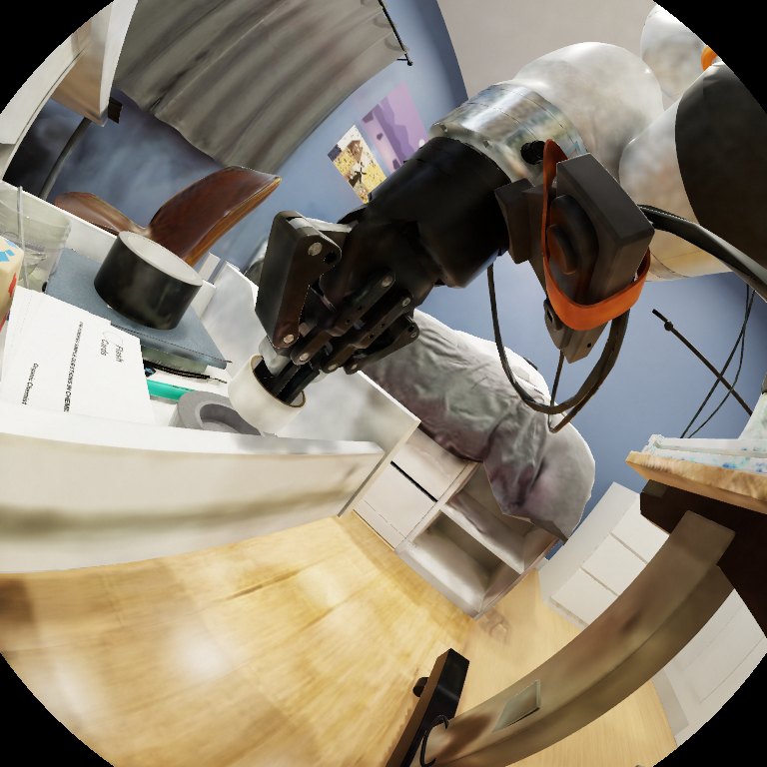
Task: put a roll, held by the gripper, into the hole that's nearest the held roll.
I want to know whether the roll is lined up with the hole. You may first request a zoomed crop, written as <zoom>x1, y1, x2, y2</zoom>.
<zoom>150, 360, 310, 520</zoom>
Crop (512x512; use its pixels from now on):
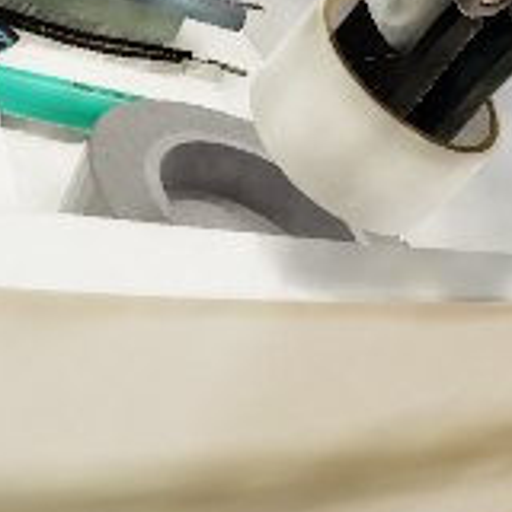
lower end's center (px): (343, 144)
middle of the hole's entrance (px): (262, 211)
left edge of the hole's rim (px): (166, 151)
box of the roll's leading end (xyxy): [249, 60, 431, 234]
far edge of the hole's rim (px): (287, 170)
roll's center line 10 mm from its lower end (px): (372, 111)
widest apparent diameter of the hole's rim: 226 px
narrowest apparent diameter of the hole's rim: 105 px
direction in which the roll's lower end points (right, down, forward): [-0.72, 0.66, 0.21]
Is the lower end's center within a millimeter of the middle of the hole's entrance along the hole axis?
no
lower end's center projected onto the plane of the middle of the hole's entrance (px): (285, 244)
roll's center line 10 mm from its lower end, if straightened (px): (367, 103)
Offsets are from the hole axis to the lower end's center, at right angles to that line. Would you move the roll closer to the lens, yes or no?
No
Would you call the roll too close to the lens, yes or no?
Yes
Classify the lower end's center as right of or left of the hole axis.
right
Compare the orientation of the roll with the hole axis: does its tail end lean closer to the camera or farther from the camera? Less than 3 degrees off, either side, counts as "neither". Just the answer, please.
closer
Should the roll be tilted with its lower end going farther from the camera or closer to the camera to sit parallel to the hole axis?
closer
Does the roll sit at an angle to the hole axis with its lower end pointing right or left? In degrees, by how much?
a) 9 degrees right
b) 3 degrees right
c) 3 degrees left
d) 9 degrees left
d
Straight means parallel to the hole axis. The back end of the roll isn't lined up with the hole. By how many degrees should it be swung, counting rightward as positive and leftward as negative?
-9°
